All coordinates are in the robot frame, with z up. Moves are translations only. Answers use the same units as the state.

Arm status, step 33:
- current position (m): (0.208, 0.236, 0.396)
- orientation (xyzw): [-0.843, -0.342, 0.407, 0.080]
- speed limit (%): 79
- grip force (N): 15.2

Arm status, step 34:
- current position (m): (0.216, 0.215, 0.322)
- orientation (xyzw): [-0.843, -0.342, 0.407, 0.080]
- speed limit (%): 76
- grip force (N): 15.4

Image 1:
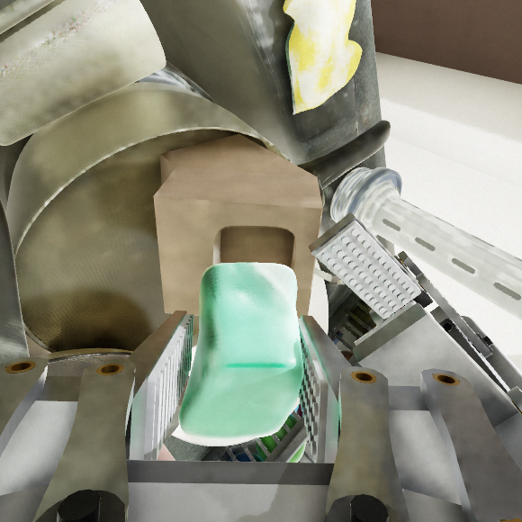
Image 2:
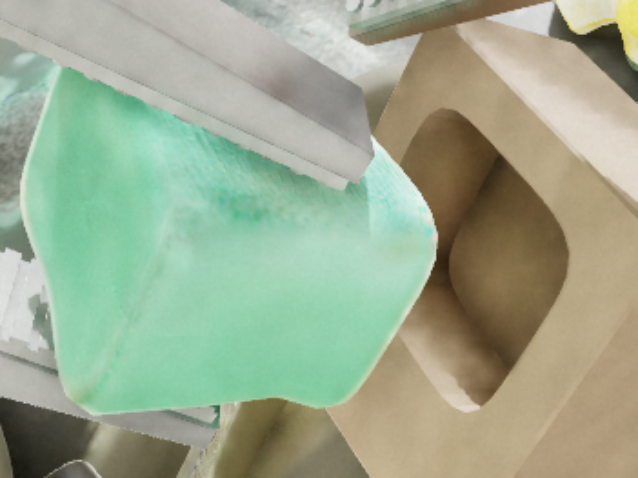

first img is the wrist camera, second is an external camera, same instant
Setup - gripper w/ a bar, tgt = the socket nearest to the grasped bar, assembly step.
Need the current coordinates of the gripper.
(0.216, 0.215, 0.322)
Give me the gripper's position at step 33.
(0.208, 0.236, 0.396)
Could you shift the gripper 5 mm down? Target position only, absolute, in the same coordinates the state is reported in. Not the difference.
(0.216, 0.215, 0.317)
